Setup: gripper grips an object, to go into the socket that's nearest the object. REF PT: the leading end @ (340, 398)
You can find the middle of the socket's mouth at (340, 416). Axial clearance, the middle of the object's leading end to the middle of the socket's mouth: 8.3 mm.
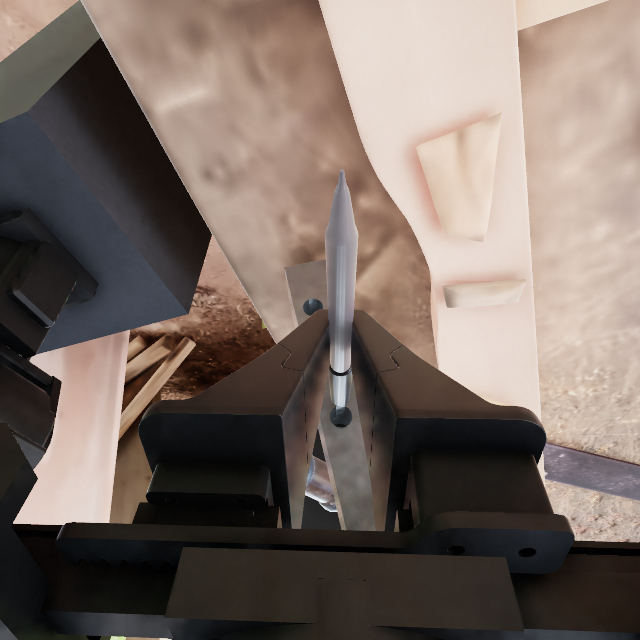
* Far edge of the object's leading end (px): (340, 389)
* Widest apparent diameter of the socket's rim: 23 px
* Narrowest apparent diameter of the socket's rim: 22 px
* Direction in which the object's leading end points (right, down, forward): [0.03, 0.44, 0.90]
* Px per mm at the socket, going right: 2.2
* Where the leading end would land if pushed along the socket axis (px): (339, 404)
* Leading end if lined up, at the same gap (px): (341, 410)
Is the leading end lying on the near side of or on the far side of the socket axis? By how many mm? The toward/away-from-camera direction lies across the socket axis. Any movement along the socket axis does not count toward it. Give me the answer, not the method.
Far side, 6 mm
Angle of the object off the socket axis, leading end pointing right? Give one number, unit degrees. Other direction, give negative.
1
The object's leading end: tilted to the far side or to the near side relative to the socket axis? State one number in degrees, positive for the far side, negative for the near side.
3
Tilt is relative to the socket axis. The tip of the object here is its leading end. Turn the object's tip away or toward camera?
toward
